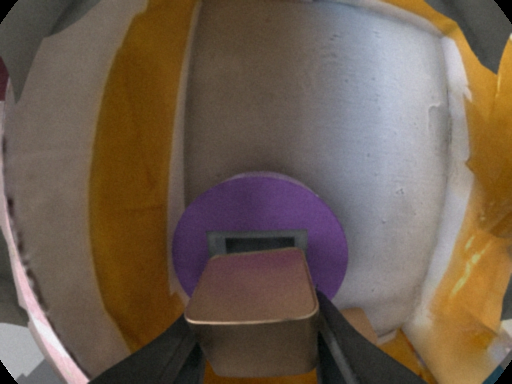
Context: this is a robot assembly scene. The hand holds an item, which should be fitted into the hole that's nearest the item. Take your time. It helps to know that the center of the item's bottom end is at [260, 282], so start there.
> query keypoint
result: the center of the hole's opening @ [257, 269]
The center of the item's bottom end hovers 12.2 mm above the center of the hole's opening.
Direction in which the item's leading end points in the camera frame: [0.05, -0.24, 0.97]
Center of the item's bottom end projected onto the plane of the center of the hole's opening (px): [261, 270]
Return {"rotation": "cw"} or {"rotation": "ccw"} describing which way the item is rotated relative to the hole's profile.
{"rotation": "ccw"}
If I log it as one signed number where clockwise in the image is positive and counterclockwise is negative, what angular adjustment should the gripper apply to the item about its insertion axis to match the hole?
6°
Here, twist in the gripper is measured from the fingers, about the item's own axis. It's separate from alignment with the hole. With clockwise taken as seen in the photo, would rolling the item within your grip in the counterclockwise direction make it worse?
Yes
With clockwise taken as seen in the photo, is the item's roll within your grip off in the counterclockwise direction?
Yes
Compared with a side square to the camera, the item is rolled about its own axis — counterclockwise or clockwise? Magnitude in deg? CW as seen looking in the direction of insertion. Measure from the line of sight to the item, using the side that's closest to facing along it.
10° counterclockwise
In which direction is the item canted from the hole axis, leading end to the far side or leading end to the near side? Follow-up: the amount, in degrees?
4° to the near side
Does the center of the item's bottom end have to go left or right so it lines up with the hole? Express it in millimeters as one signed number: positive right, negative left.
-2.3
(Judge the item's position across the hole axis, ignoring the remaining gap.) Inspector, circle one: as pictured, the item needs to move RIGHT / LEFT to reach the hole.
Left
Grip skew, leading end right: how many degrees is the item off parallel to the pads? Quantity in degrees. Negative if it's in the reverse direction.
+1
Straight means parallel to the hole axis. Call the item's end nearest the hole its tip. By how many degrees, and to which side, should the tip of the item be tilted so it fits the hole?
2° to the right
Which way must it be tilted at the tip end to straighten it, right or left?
right
